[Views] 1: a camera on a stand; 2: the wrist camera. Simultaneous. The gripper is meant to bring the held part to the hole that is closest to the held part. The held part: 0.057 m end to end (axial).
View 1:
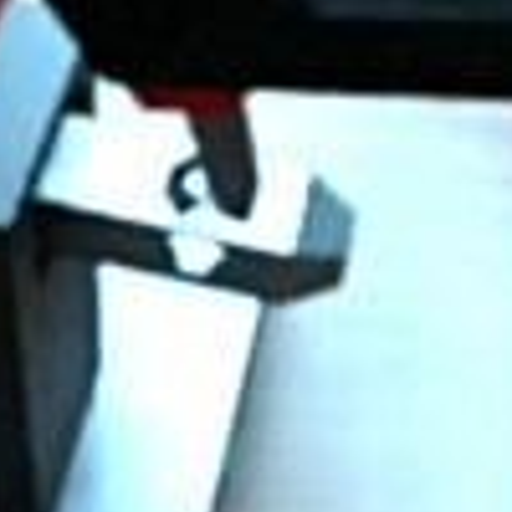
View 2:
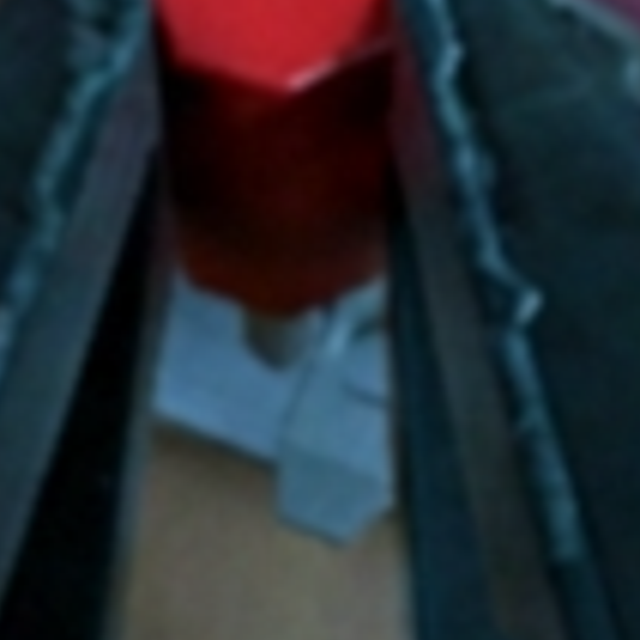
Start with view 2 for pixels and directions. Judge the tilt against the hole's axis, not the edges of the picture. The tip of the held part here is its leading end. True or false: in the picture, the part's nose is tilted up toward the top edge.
False
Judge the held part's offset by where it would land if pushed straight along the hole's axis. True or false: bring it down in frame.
False
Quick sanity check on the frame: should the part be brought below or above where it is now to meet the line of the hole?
Above
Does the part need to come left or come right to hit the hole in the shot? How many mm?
Right, 9 mm
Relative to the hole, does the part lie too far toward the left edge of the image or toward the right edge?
It lies too far toward the left edge.
